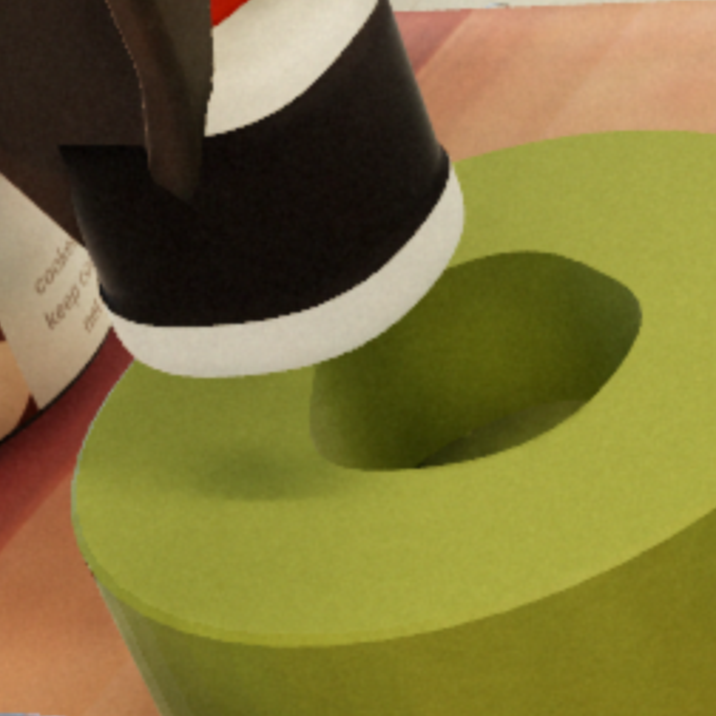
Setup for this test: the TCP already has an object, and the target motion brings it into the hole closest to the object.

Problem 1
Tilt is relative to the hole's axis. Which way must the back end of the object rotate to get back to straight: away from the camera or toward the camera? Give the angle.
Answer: Away from the camera, 5°
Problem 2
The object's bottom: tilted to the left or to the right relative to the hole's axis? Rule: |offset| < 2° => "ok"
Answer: ok
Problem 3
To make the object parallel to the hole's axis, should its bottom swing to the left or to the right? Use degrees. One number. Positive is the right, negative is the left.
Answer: 1
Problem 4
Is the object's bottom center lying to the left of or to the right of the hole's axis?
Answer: left
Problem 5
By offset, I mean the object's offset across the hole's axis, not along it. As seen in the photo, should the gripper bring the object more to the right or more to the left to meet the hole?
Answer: It should bring it more to the right.
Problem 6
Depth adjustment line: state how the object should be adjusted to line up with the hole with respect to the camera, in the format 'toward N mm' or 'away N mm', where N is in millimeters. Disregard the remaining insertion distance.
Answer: away 6.6 mm
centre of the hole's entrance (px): (473, 355)
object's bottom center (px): (296, 266)
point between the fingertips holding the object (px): (210, 176)
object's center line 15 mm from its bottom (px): (246, 136)
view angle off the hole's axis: 59°
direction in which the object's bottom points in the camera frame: [0.20, 0.81, 0.55]
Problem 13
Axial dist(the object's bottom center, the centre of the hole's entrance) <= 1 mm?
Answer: no
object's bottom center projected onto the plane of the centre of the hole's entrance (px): (367, 436)
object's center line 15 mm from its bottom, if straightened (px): (240, 131)
